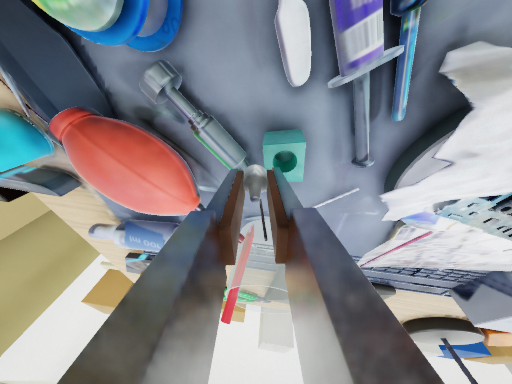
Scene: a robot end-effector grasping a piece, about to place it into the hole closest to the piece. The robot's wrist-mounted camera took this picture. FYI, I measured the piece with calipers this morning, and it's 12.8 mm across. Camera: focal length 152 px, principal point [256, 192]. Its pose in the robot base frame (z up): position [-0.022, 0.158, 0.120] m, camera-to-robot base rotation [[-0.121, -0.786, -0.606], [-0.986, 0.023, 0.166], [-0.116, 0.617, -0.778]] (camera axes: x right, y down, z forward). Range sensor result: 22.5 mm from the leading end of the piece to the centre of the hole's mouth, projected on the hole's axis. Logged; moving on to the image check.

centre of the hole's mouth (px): [284, 162]
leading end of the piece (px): [255, 174]
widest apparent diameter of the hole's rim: 25 px
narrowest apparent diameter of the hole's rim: 22 px
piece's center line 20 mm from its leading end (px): [254, 199]
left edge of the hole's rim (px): [272, 161]
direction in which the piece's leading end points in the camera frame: [0.02, -0.64, 0.77]
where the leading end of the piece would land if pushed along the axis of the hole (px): [259, 156]
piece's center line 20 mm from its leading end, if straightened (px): [250, 198]
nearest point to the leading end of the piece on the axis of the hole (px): [285, 181]
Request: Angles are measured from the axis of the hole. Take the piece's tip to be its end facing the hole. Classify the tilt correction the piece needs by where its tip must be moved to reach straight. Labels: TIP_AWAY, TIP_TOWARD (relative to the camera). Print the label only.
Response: TIP_AWAY
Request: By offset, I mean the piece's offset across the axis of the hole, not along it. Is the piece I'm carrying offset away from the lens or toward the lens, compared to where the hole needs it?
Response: It's offset toward the lens.
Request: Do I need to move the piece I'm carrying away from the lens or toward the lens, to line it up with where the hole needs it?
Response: I need to move it away from the lens.
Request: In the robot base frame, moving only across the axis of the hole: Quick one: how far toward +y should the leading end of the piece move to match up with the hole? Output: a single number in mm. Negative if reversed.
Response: -16
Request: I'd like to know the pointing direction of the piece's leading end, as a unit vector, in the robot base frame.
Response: [0.04, 0.10, -0.99]
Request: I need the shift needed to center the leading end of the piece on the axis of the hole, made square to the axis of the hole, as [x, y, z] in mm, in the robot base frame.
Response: [-4.8, -16.4, 0.0]
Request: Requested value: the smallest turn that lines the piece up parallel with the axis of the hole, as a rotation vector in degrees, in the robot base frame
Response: [-5, 2, 0]
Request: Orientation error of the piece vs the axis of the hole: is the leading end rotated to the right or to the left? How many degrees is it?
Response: 5.7° left
